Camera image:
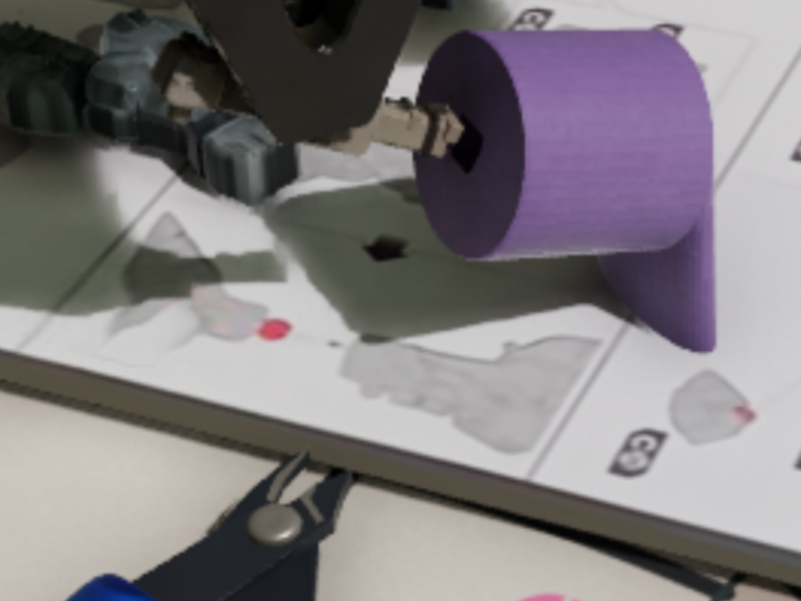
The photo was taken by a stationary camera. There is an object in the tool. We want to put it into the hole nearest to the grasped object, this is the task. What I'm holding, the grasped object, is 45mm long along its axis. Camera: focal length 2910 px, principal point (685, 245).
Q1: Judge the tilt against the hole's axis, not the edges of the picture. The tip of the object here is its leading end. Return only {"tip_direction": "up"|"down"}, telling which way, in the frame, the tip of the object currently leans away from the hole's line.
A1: {"tip_direction": "down"}
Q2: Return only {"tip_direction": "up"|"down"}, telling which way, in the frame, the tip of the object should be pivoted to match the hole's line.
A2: {"tip_direction": "up"}
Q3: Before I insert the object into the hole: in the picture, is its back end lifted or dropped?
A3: Lifted
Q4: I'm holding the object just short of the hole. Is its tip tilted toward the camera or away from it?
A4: Away from the camera.
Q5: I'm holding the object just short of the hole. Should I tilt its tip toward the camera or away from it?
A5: Toward the camera.
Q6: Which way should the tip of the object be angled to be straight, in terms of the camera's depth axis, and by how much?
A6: Toward the camera, 3.6°
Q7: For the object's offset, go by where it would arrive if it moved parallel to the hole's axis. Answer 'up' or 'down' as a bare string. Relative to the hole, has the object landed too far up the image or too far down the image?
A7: up
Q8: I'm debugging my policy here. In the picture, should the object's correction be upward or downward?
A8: Downward
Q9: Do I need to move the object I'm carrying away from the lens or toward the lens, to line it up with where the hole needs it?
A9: I need to move it toward the lens.
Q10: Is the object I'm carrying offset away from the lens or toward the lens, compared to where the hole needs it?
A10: It's offset away from the lens.
